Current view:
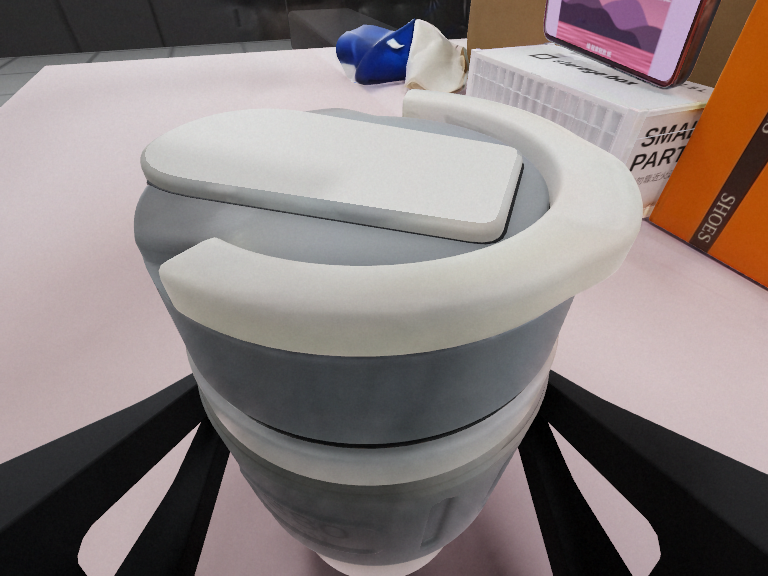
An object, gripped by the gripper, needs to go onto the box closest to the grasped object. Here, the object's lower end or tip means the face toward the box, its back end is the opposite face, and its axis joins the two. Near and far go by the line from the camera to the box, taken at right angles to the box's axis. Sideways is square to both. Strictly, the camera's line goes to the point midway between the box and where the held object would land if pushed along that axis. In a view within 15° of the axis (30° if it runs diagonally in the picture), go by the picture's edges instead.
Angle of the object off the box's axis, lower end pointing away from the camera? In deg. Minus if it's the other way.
+9

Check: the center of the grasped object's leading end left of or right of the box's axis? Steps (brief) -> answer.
Lower end at [600, 61], box at [583, 68]
Gap along the axis ≈ 6.6 mm
Pushed straight on, it lands at [597, 69]
Its miss has a component of 14.3 px right
Scale that way ≈ 1.26 px/mm
Offset = 14.3 / 1.26 = 11.3 mm
Answer: Right

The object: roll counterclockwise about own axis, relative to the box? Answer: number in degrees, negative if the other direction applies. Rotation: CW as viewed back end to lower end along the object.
-5

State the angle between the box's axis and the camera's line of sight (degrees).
79 degrees

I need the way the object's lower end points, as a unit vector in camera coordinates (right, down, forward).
[0.16, 0.66, 0.73]

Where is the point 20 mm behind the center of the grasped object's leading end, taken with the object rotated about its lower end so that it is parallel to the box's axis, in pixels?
[609, 32]
